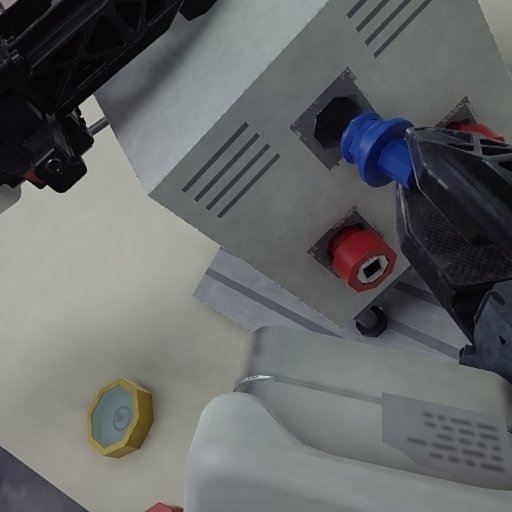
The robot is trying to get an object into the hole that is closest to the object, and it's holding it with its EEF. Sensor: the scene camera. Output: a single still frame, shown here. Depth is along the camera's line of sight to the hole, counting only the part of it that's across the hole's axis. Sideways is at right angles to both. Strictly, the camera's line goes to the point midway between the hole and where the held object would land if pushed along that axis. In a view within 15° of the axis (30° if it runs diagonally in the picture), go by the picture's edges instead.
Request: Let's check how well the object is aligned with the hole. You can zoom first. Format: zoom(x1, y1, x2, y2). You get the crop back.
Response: zoom(270, 50, 430, 210)
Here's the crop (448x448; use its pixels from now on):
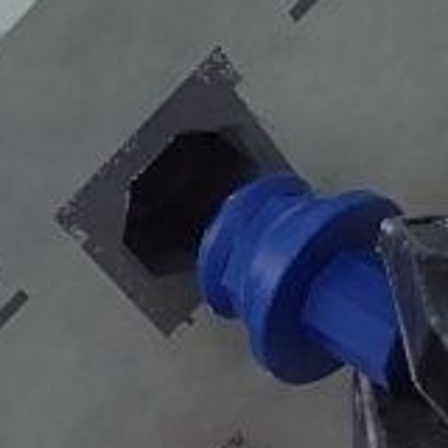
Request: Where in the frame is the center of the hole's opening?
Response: (194, 207)
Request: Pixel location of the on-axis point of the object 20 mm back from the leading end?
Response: (369, 312)
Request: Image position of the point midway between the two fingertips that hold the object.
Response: (389, 301)
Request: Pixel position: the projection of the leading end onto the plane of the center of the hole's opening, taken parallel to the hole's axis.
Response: (197, 201)
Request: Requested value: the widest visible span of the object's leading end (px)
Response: 150 px
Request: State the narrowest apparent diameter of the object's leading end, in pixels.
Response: 87 px
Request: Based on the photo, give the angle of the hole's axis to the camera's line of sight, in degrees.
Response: 41 degrees
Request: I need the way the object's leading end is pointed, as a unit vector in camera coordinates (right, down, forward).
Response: [-0.58, -0.54, 0.61]
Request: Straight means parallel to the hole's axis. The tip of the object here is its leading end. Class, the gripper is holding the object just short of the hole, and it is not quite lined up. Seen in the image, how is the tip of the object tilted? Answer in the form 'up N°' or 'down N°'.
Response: down 6°
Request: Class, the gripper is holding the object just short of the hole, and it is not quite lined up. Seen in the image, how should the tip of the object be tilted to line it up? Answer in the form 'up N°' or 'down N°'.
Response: up 6°
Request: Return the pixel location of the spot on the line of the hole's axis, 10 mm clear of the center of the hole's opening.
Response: (238, 242)
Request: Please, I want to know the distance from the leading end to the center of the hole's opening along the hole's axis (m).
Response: 0.0107 m
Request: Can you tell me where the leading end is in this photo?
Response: (244, 238)
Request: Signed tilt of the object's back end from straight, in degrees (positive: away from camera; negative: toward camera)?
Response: +9°
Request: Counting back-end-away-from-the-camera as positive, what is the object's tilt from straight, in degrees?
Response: 9 degrees
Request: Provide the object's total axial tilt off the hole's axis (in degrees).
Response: 11 degrees
